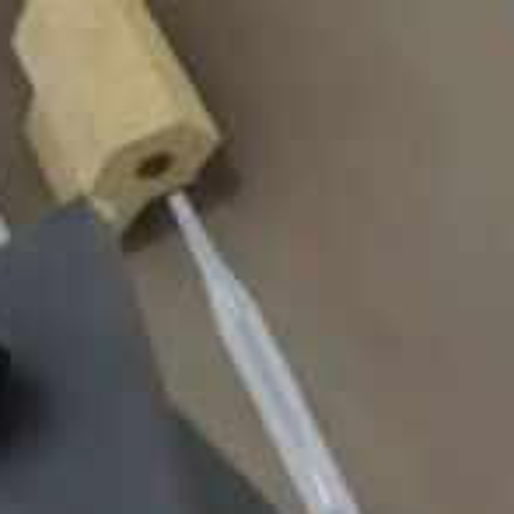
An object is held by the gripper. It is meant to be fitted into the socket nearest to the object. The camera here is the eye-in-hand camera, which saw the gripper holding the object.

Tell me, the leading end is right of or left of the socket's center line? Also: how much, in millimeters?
right, 0.9 mm
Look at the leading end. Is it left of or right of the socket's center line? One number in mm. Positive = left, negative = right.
-0.9
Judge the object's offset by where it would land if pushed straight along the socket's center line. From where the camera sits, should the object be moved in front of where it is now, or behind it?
in front
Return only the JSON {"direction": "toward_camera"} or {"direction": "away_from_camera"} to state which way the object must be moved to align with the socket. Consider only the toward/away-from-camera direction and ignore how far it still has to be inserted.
{"direction": "toward_camera"}
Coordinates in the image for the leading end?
(176, 197)
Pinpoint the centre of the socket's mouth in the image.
(154, 166)
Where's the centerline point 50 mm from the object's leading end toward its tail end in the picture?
(300, 445)
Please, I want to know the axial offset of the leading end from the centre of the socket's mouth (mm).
6.1 mm
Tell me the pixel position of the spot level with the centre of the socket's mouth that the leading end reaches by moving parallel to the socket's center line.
(162, 171)
